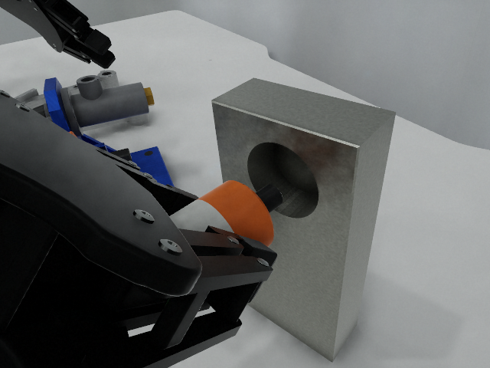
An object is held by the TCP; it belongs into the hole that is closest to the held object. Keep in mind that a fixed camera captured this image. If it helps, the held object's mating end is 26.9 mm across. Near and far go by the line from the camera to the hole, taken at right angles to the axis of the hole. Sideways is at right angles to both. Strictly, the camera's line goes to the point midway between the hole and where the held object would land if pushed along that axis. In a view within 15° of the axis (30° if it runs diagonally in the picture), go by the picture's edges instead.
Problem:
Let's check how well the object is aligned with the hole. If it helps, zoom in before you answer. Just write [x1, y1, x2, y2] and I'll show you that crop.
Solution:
[240, 130, 380, 270]
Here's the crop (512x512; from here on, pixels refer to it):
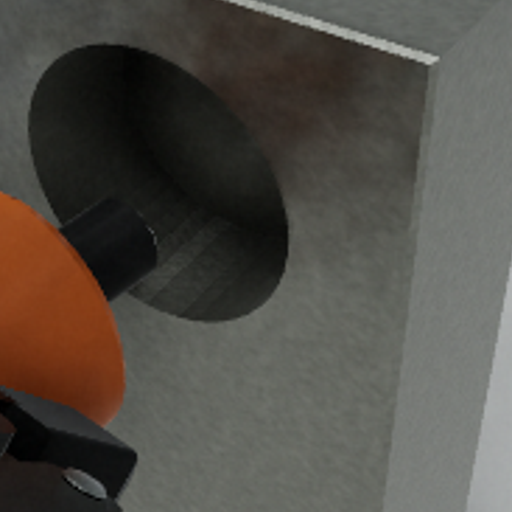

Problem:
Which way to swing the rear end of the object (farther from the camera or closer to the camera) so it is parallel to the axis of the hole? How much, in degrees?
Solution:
Closer, 6°

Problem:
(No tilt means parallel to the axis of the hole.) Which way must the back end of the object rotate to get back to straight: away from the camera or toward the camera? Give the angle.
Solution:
Toward the camera, 6°

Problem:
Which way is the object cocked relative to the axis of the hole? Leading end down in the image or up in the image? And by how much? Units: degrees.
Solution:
Down, 5°

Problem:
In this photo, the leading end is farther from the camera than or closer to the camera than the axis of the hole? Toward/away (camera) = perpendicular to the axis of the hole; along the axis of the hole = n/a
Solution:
Farther
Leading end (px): (129, 234)
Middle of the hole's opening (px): (150, 188)
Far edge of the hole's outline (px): (79, 250)
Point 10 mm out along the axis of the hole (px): (90, 239)
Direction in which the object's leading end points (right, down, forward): [0.74, -0.47, 0.49]
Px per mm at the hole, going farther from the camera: 6.3
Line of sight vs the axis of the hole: 50°
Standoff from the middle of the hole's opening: 5 mm
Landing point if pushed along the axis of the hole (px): (156, 211)
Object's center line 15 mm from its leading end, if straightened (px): (34, 316)
